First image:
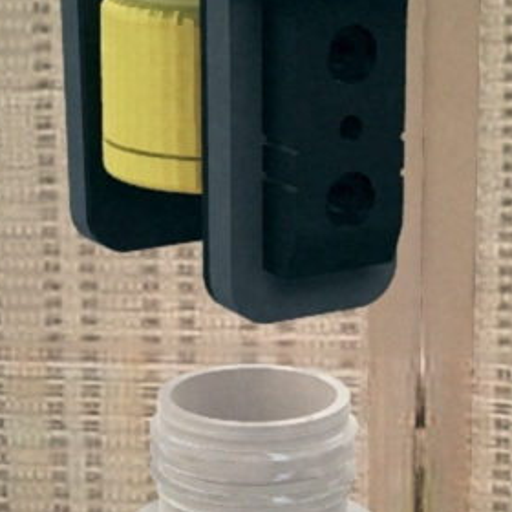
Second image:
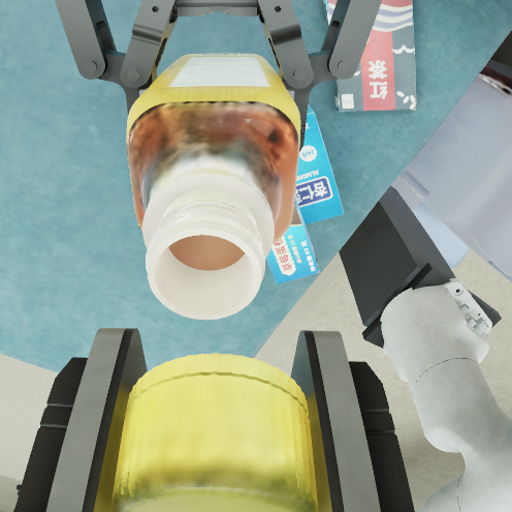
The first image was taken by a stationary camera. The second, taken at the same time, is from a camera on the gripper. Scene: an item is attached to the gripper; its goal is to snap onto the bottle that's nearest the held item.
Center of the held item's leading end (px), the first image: [231, 166]
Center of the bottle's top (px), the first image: [253, 393]
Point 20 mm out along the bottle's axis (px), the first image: [253, 243]
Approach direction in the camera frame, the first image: [0.00, 0.96, 0.28]
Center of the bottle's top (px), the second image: [204, 277]
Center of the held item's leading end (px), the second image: [217, 411]
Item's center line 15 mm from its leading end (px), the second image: [215, 490]
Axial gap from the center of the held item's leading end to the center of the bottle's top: 0.031 m
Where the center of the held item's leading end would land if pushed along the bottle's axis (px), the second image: [221, 296]
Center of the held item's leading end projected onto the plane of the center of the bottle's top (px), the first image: [232, 408]

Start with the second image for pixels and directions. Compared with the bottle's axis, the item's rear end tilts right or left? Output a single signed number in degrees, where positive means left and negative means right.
0

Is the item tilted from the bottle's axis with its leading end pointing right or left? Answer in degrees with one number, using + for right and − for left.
0

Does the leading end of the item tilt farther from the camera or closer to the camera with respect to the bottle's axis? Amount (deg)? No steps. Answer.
0°

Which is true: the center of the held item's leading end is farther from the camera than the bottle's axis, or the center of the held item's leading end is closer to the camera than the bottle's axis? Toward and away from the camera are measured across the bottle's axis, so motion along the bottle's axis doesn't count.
Farther

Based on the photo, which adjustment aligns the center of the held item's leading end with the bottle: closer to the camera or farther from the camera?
Closer

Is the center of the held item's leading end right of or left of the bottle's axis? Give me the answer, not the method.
Right

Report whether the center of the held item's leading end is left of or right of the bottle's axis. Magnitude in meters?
Right, 0.004 m
